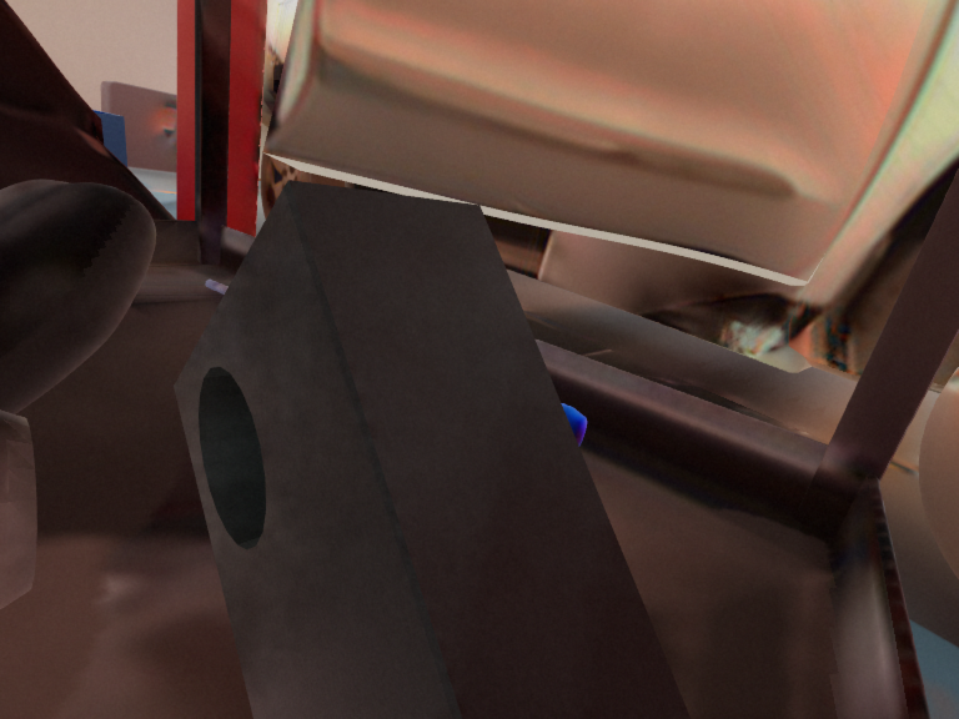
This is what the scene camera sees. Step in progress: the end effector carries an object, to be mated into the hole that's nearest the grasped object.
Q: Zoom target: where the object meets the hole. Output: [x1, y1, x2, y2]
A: [0, 210, 400, 610]
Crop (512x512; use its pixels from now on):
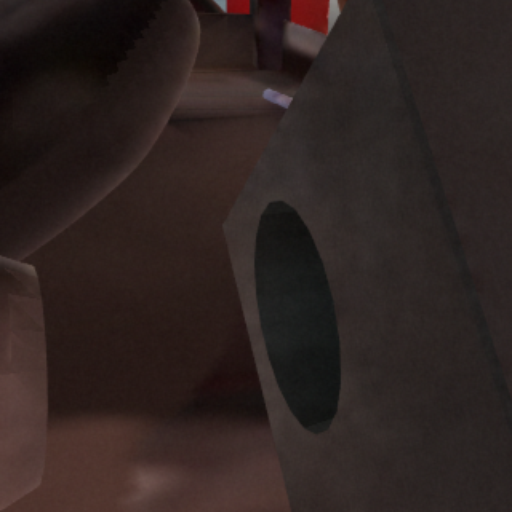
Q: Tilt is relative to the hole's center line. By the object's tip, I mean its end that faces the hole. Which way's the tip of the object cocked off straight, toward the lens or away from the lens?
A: Away
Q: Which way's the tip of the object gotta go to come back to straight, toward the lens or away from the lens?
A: Toward
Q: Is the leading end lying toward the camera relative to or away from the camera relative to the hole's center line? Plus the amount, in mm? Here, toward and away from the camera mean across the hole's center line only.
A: away, 24 mm
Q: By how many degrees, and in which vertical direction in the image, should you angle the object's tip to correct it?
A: 6° up
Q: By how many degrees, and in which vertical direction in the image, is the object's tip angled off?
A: 6° down
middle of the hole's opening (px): (292, 316)
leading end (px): (33, 373)
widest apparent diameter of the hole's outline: 237 px
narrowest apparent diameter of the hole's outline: 75 px
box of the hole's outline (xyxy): [254, 200, 340, 433]
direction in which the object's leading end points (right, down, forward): [0.69, 0.00, 0.72]
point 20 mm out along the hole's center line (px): (155, 347)
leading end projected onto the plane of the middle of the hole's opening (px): (255, 323)
